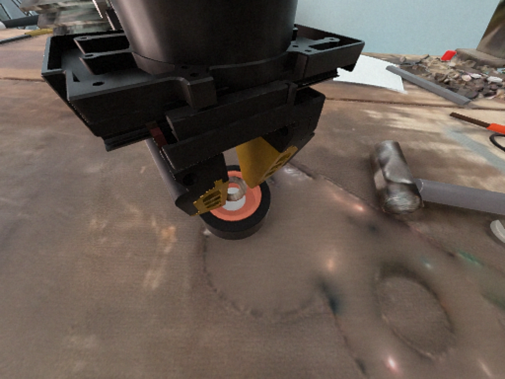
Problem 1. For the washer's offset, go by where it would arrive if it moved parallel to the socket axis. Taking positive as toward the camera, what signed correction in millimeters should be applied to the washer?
+2 mm
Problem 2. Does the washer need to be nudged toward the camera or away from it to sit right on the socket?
Toward it
